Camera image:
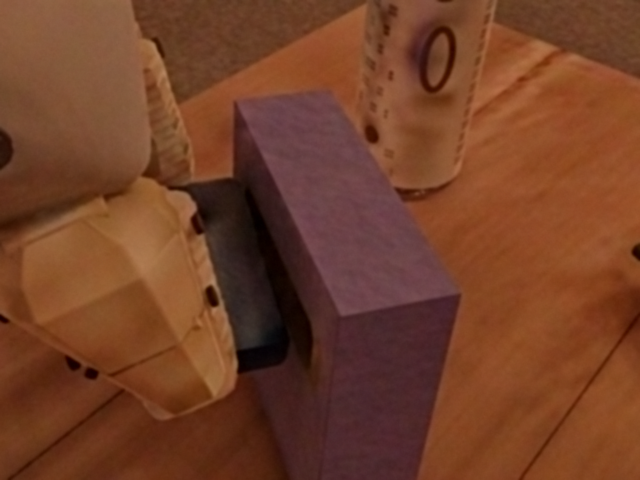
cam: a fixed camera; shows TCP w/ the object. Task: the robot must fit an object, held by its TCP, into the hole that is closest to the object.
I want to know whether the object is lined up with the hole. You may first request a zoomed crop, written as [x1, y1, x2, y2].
[110, 0, 500, 390]
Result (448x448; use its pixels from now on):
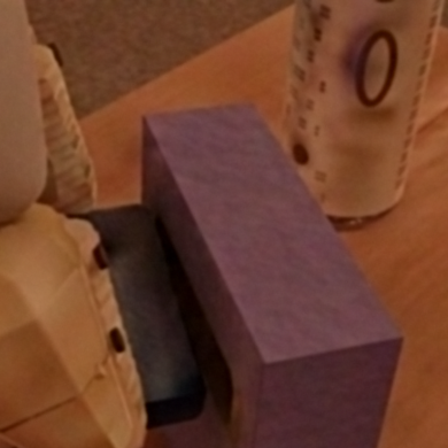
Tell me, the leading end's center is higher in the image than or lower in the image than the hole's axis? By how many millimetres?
higher, 3.5 mm
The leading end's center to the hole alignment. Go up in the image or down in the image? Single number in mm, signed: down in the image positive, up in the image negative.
3.5
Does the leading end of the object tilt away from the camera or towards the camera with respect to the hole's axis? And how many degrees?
towards, 2 degrees
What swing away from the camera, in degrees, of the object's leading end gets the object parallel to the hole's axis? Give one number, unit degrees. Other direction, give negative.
2
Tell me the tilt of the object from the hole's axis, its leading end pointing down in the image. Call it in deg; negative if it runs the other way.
0
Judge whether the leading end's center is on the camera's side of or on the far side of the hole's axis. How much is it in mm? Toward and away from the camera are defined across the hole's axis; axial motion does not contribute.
far side, 2.1 mm
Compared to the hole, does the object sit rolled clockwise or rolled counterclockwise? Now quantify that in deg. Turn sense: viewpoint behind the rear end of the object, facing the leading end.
clockwise, 11 degrees
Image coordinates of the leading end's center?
[176, 303]
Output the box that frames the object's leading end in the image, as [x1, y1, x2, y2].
[148, 201, 210, 416]
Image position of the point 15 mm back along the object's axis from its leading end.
[130, 311]
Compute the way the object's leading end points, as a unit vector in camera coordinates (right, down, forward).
[0.95, -0.16, 0.25]
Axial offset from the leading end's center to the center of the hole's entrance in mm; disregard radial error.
3.3 mm
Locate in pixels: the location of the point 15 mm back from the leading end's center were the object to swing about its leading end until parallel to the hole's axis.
[131, 311]
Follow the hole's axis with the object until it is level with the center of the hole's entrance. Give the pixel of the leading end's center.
[186, 302]
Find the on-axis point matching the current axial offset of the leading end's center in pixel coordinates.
[179, 314]
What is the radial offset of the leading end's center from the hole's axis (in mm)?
4.1 mm
